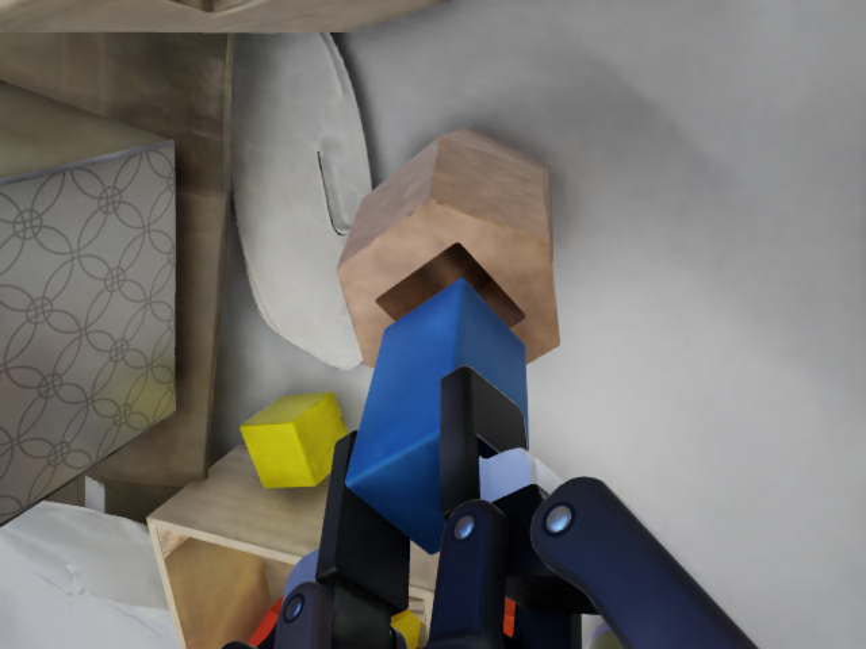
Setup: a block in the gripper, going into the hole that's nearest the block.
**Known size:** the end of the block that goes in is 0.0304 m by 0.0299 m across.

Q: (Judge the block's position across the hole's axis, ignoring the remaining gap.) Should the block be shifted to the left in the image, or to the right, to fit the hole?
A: It should be shifted to the left.
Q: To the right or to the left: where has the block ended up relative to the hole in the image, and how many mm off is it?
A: To the right, 1.9 mm
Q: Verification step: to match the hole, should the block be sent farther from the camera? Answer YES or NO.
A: NO
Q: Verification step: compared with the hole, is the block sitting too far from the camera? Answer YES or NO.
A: YES
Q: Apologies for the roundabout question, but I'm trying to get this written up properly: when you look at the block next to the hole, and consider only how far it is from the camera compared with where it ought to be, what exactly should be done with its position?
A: Move it closer to the camera
